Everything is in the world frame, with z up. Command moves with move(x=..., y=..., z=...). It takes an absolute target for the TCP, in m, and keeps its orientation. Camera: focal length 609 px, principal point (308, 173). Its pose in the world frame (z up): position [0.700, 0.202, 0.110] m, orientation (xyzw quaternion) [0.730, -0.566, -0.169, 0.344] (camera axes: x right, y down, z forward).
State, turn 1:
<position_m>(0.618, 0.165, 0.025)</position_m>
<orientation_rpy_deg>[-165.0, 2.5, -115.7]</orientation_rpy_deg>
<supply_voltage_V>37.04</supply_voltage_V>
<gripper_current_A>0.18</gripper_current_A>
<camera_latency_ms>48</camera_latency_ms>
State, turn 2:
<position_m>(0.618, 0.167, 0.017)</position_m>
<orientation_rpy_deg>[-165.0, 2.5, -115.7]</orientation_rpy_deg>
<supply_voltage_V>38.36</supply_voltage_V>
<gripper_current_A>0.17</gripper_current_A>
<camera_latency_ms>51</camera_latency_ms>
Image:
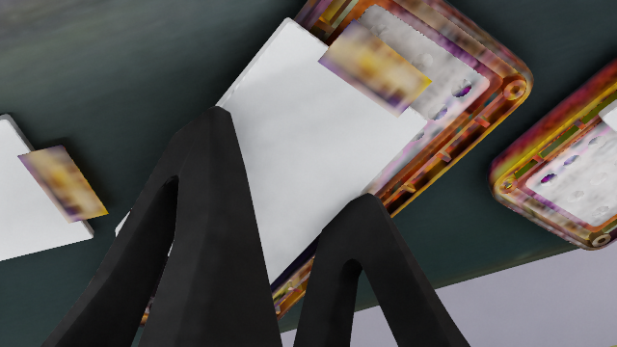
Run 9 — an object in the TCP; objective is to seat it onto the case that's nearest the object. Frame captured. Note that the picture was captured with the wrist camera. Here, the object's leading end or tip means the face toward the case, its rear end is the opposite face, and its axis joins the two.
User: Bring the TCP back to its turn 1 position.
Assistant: move(x=0.618, y=0.165, z=0.025)

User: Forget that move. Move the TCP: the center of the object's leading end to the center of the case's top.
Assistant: move(x=0.600, y=0.158, z=0.010)

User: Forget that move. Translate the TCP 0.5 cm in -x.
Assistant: move(x=0.613, y=0.167, z=0.017)

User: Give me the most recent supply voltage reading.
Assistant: 38.36 V
